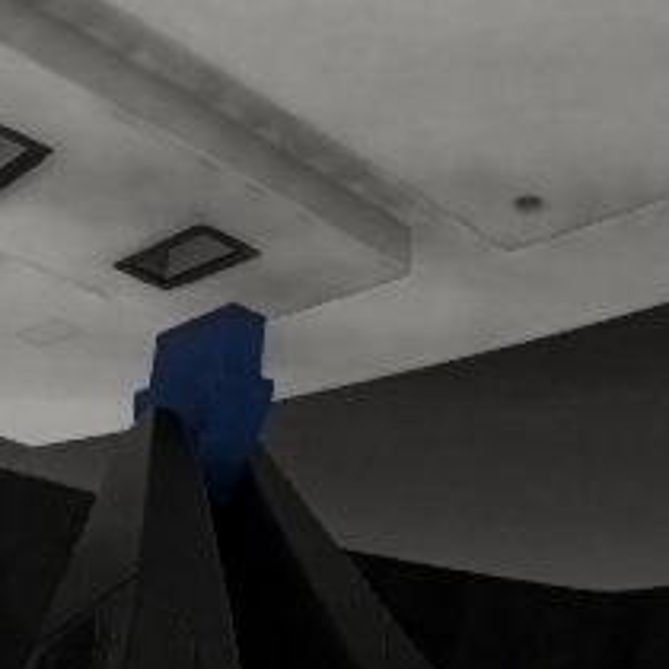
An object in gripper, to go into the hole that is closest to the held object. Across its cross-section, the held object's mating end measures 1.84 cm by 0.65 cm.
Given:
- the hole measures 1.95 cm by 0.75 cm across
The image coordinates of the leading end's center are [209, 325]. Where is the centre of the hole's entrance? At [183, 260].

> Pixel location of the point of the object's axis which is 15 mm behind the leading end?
[197, 421]
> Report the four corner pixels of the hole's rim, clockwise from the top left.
[127, 266], [204, 233], [243, 252], [164, 283]
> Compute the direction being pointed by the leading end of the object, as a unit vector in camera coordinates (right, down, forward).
[0.15, -0.85, 0.51]
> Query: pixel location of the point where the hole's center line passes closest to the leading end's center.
[173, 320]
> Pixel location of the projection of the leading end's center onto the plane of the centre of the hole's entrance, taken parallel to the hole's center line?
[218, 265]
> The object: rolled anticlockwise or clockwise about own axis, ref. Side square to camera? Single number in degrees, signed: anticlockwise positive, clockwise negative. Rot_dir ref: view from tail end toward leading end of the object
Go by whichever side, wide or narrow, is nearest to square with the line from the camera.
-36
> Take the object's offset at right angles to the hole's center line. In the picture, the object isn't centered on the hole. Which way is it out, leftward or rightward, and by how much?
Rightward, 5.5 mm
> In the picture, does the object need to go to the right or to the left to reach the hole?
It needs to go to the left.
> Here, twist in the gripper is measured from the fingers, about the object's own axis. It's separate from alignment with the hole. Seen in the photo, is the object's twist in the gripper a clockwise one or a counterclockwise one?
It's a clockwise twist.
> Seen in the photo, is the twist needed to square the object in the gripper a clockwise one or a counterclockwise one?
It's a counterclockwise twist.
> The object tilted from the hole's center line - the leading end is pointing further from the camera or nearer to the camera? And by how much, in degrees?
further, 2°
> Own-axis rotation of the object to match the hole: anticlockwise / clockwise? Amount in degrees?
clockwise, 1°
